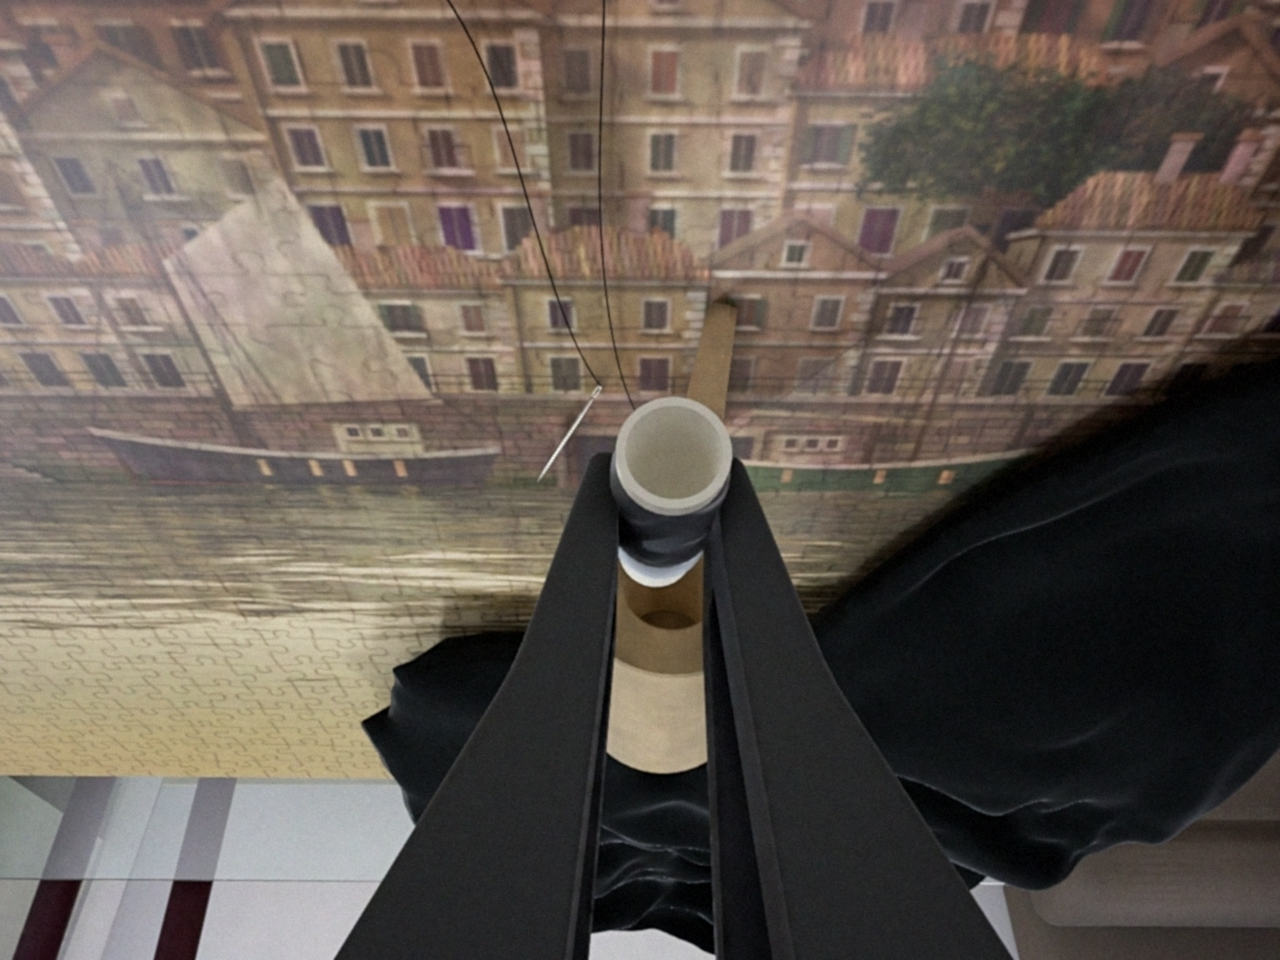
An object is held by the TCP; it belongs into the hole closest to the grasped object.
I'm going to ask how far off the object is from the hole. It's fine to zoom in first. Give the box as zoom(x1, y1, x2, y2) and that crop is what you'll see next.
zoom(360, 210, 910, 760)
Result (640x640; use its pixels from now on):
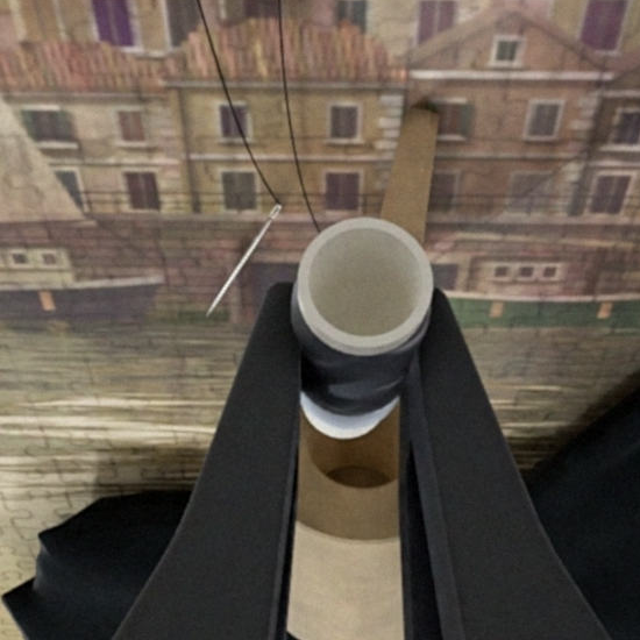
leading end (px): (344, 395)
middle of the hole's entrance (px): (361, 439)
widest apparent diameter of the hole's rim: 112 px
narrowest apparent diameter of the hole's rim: 95 px
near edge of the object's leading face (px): (340, 437)
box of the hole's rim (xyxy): [305, 393, 417, 488]
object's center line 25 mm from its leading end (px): (352, 352)
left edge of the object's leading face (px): (301, 391)
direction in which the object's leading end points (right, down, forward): [-0.02, 0.26, 0.97]
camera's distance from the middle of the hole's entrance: 14.7 cm
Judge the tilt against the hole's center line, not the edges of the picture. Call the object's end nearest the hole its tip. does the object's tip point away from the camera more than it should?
yes
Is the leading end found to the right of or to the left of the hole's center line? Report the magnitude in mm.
3 mm left
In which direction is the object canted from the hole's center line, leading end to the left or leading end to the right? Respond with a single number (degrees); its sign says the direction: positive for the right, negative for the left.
-2
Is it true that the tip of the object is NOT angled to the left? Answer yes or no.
no
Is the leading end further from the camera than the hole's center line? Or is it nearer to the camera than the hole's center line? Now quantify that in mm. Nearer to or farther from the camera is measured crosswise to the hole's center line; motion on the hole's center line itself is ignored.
1 mm further
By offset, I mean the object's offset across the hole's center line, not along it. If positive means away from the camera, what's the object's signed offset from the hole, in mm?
+1 mm
